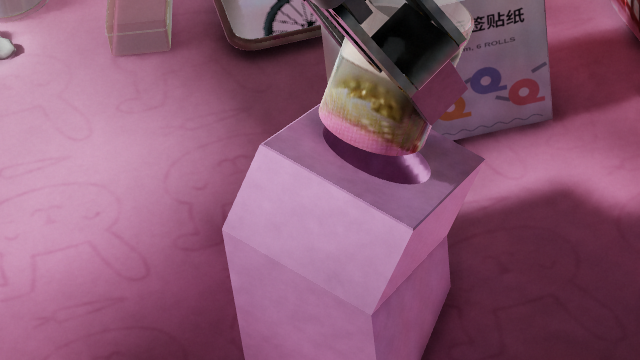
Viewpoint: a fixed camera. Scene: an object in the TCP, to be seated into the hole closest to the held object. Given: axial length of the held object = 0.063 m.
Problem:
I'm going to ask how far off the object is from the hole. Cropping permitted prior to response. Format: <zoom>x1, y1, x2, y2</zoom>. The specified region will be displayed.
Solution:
<zoom>220, 10, 490, 280</zoom>
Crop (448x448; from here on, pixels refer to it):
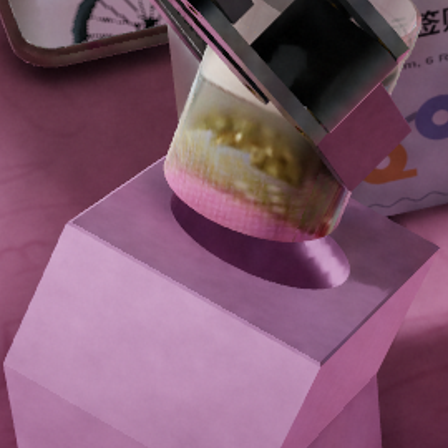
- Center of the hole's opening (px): (260, 235)
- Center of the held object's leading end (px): (251, 193)
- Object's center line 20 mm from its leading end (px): (275, 130)
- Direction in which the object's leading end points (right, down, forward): [-0.31, 0.83, 0.46]
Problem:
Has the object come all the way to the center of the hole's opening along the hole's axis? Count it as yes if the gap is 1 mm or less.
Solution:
No
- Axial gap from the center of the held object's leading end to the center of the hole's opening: 7.5 mm
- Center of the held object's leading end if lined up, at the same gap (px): (271, 212)
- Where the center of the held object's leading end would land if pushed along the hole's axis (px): (240, 216)
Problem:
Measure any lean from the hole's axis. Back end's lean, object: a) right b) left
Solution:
b
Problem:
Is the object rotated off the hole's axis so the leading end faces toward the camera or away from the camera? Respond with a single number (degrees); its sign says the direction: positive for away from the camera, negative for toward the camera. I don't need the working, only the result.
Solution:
+4
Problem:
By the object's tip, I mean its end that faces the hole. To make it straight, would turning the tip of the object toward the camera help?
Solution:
Yes
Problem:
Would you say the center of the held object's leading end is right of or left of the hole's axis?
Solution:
Left
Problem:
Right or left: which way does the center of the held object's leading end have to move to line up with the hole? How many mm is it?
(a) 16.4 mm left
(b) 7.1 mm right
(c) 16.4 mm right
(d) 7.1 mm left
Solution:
b
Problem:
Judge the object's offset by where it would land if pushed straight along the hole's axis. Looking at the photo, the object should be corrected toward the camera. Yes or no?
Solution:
Yes
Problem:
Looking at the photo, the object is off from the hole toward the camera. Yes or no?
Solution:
No
